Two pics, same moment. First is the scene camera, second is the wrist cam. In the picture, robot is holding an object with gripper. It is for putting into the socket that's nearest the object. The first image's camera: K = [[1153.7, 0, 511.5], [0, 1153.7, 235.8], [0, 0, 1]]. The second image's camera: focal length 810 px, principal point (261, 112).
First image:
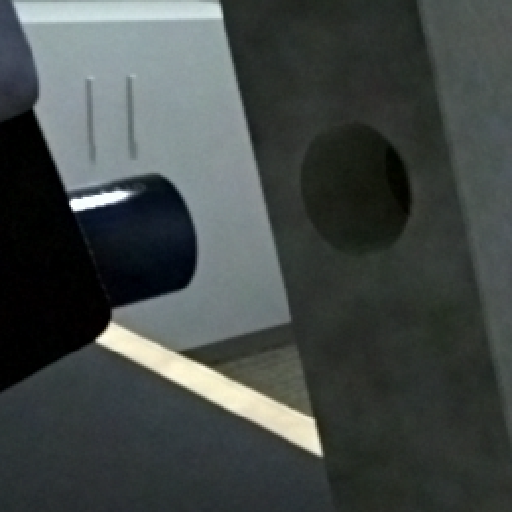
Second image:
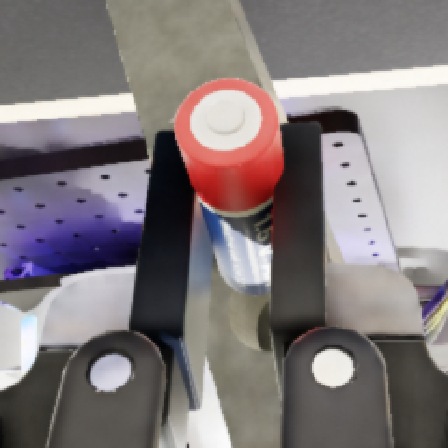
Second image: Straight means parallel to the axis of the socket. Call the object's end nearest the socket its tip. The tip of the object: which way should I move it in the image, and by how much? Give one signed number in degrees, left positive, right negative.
-14°
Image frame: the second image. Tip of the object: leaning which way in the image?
Left
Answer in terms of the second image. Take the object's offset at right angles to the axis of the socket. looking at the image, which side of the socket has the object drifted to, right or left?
right
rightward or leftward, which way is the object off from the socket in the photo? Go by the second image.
rightward
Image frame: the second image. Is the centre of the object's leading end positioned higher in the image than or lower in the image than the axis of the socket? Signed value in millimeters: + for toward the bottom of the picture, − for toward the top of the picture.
-1.7
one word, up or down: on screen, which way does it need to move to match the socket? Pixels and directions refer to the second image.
down
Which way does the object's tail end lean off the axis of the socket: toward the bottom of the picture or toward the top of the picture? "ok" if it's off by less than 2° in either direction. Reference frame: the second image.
Up
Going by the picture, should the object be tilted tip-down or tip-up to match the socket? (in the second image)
tip-up
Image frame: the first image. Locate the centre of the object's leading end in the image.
(169, 231)
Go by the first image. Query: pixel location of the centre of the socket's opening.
(354, 190)
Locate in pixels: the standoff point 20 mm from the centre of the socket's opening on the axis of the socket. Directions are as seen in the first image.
(248, 217)
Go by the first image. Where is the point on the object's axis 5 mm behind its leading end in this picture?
(130, 240)
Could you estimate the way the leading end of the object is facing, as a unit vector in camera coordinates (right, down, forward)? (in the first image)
[0.70, -0.21, 0.68]
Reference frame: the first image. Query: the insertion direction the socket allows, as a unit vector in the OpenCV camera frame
[0.50, -0.19, 0.84]
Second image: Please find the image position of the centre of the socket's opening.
(268, 307)
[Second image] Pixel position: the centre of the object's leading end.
(256, 260)
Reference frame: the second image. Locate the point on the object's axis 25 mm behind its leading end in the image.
(243, 200)
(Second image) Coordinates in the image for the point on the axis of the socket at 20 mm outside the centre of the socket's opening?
(236, 281)
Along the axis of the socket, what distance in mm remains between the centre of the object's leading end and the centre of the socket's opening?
26.5 mm
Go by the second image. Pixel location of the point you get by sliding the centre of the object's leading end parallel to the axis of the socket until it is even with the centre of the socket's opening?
(295, 296)
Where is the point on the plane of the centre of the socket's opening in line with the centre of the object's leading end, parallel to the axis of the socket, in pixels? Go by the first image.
(317, 194)
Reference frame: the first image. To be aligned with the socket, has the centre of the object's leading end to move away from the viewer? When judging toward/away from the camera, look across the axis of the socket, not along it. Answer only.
No
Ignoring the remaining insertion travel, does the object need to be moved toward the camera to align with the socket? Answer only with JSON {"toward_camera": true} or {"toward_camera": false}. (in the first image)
{"toward_camera": true}
